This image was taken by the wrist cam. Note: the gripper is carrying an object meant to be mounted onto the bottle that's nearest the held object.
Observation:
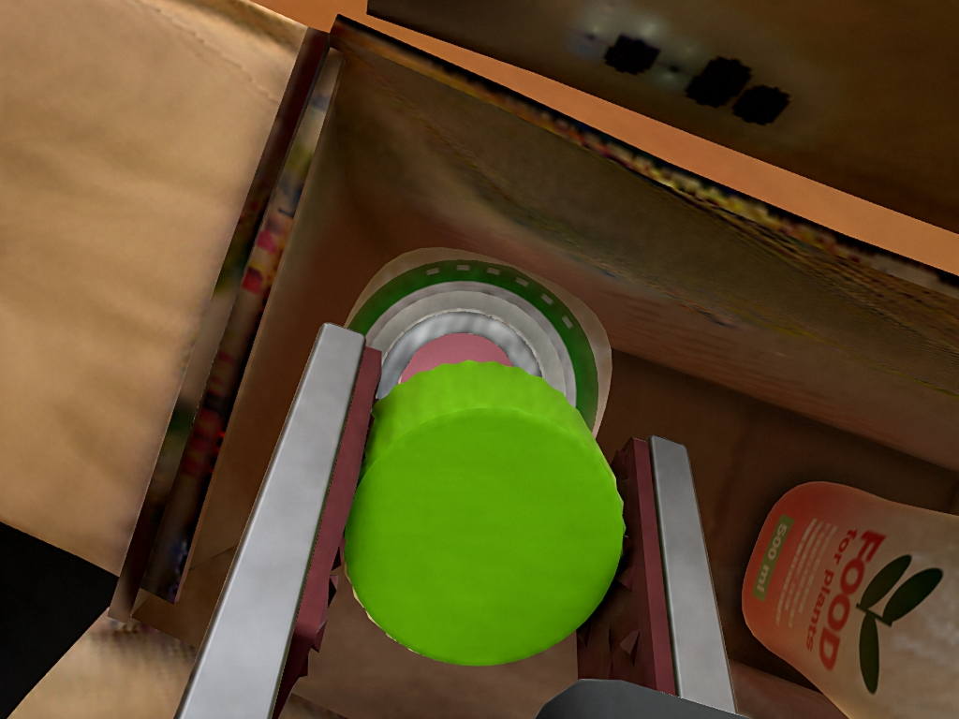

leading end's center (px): (472, 485)
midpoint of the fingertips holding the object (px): (484, 438)
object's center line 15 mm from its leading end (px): (484, 537)
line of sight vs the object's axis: 22°
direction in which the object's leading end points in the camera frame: [-0.09, -0.25, 0.96]
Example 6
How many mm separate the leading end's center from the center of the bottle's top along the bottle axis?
Hard to tell when looking along the axis: roughly 25 to 41 mm. A look from the side would help.
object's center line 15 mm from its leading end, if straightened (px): (472, 499)
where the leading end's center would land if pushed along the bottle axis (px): (473, 467)
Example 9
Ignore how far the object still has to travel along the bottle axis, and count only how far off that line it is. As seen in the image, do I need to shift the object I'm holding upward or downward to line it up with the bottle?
upward
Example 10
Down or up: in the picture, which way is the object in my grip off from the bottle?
down
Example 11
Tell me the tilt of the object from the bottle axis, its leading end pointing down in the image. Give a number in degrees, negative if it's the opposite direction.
-16
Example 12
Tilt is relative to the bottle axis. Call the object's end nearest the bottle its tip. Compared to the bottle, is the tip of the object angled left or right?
Left.
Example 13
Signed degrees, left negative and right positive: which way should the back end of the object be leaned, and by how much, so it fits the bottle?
-5°
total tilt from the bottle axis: 17°
